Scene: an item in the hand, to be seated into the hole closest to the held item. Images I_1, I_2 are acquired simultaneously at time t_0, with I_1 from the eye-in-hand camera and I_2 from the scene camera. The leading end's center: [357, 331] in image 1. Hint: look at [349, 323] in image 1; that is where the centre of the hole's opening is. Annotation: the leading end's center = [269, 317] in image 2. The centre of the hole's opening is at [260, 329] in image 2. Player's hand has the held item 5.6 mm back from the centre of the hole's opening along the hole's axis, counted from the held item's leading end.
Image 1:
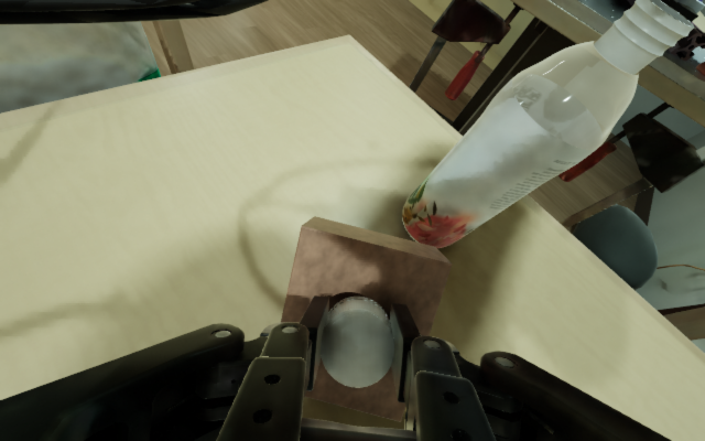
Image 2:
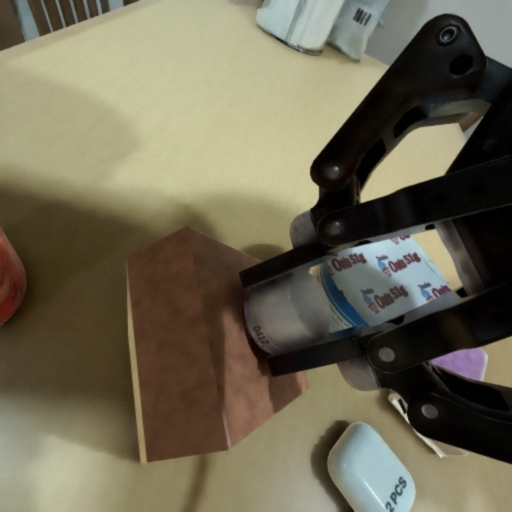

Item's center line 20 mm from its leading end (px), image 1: [357, 345]
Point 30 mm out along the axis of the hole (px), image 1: [344, 365]
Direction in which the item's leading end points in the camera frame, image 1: [0.02, 0.13, 0.99]
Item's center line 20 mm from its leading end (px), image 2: [305, 305]
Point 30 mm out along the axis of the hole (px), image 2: [323, 310]
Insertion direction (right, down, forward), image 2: [-0.87, 0.35, 0.33]
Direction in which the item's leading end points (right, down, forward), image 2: [-0.72, 0.37, 0.58]
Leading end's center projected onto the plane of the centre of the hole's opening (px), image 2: [258, 320]
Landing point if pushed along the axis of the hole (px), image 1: [357, 324]
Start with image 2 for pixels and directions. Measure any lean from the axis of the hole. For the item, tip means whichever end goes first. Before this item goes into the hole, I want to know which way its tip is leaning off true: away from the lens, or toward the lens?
Away from the lens
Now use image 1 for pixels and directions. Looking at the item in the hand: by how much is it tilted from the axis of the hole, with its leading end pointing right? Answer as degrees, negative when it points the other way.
-0.5
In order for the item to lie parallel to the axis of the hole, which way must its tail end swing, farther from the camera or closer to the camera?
Farther
